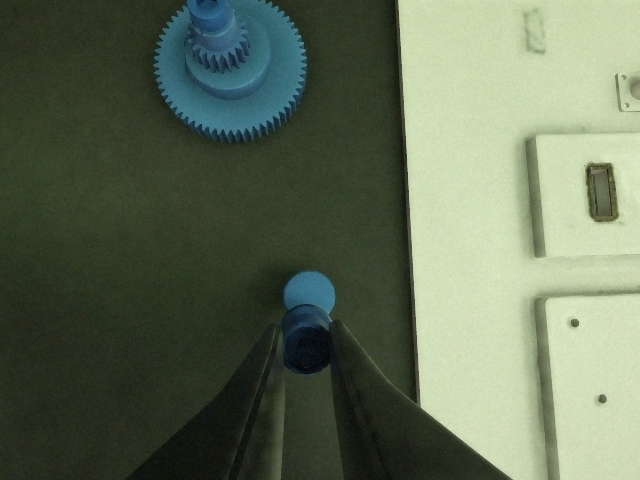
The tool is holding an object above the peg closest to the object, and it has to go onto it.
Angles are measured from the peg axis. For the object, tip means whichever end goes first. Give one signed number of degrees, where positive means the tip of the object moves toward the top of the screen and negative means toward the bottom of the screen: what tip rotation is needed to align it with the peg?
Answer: -13
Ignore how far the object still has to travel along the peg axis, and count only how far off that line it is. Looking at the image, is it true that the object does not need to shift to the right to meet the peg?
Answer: No
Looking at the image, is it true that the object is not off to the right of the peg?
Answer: Yes
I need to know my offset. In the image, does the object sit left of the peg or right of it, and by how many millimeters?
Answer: Left of it, 1 mm
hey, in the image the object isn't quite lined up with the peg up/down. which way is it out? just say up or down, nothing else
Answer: down
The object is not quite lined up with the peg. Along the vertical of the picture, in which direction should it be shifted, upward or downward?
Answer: Upward
